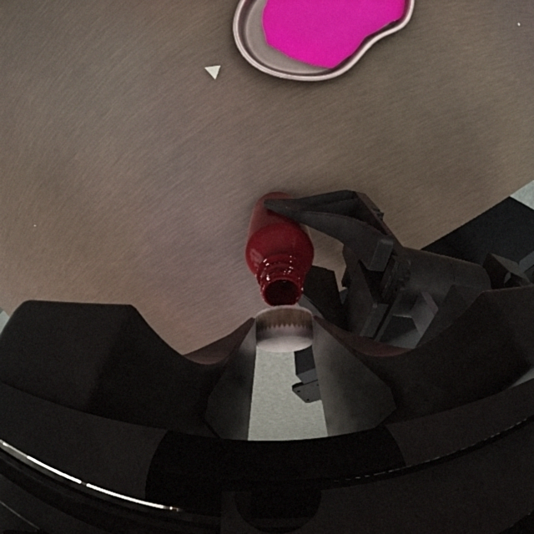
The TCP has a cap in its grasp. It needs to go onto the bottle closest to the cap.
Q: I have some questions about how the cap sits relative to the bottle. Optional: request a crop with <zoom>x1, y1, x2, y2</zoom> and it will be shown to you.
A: <zoom>230, 220, 350, 340</zoom>
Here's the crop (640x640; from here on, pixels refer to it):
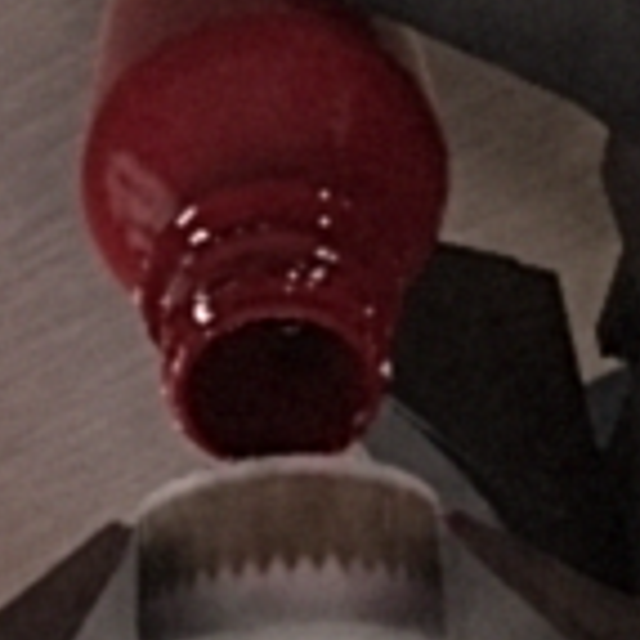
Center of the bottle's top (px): (278, 393)
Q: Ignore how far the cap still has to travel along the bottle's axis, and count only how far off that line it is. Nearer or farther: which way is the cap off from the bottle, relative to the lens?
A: Nearer
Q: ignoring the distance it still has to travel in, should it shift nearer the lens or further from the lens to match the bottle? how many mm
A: further from the lens, 5 mm
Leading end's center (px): (285, 521)
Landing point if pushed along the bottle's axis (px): (276, 357)
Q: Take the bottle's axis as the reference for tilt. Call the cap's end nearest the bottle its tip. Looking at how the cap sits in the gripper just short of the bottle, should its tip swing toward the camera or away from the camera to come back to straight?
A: Its tip should swing 24° away from the camera.
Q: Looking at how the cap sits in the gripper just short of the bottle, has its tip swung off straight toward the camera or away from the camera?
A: Its tip has swung 24° toward the camera.
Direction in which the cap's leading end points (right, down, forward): [-0.03, -0.83, 0.56]
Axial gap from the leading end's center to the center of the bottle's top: 27 mm
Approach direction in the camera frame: [0.01, -0.53, 0.85]
